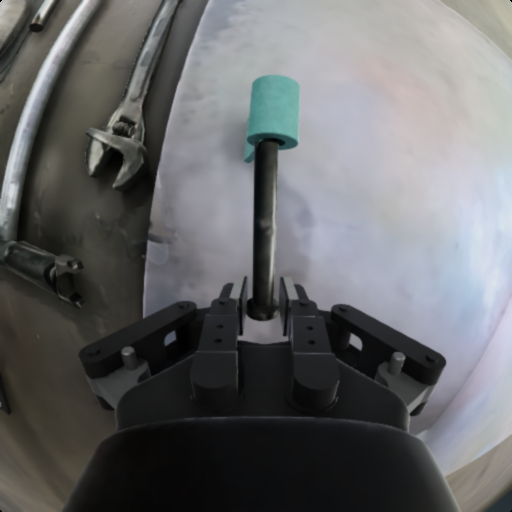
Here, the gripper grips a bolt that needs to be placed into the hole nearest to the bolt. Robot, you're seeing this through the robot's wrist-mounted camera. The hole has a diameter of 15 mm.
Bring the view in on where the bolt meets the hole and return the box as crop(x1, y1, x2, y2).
crop(200, 120, 320, 240)
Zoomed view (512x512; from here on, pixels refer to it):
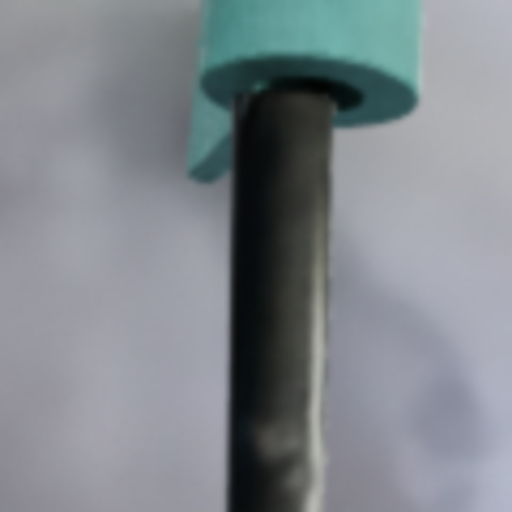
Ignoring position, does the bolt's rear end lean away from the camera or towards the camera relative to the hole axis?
away
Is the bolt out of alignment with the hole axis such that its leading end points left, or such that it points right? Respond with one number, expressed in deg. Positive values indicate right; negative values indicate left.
-3
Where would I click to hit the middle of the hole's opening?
(309, 95)
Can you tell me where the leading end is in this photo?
(282, 97)
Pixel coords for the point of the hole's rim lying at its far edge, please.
(307, 112)
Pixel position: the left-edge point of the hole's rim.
(253, 91)
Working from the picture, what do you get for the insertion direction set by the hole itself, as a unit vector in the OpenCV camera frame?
[0.07, -0.99, -0.12]
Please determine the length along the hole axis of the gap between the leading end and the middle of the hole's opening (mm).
1.8 mm
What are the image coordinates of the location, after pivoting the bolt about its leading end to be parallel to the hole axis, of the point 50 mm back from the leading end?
(255, 469)
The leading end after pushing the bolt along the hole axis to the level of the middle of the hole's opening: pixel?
(283, 84)
